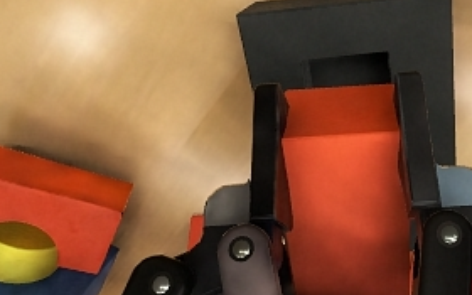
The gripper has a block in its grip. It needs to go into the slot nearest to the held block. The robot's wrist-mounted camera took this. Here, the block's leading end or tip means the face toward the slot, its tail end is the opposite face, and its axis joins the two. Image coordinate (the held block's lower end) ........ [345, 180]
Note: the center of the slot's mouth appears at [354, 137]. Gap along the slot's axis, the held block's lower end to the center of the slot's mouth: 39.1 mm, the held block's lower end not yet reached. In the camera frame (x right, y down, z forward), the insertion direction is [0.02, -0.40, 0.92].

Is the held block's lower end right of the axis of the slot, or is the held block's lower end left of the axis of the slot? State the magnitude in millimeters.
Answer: left, 2.4 mm
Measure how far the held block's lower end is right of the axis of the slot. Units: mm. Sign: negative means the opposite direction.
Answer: -2.4
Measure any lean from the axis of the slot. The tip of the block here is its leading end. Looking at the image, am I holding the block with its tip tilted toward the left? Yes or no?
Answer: Yes
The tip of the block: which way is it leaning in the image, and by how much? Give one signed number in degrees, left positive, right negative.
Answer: 4°
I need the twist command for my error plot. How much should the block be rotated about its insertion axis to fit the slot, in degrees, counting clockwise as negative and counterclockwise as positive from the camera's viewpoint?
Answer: 4°
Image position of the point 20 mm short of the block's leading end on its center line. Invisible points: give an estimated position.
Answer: [347, 212]
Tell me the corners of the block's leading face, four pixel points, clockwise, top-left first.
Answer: [285, 89], [393, 82], [395, 255], [306, 261]
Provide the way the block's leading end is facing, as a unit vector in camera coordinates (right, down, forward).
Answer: [-0.05, -0.43, 0.90]
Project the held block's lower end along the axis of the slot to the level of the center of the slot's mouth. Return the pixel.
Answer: [348, 137]
